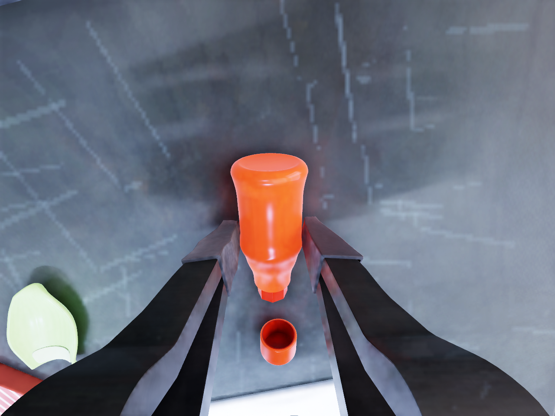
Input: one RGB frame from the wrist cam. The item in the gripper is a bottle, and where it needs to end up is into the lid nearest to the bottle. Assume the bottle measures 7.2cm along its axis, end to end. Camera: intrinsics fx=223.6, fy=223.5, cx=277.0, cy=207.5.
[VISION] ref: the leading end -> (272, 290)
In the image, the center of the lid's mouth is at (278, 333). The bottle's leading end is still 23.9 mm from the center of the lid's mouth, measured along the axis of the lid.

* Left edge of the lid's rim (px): (262, 333)
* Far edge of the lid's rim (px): (278, 320)
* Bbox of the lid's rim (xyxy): [263, 320, 294, 348]
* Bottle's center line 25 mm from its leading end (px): (271, 254)
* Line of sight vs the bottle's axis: 41.3 degrees
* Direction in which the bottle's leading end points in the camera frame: [0.01, 0.88, 0.48]
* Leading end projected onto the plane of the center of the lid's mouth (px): (272, 322)
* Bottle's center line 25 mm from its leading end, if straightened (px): (273, 251)
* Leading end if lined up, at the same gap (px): (279, 300)
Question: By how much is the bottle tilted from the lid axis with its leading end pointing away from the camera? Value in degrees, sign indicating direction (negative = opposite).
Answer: 5.9
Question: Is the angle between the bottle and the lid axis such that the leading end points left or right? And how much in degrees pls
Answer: 1.3 degrees right
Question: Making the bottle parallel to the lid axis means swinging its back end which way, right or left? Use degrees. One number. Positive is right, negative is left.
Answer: 1.3
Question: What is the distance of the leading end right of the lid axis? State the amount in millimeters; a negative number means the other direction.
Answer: -3.6
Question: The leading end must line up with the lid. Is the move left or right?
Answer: Right
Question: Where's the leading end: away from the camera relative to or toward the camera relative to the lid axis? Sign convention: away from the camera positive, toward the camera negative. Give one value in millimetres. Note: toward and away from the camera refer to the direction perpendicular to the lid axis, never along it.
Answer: 7.2
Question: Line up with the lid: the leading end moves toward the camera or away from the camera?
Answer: Toward
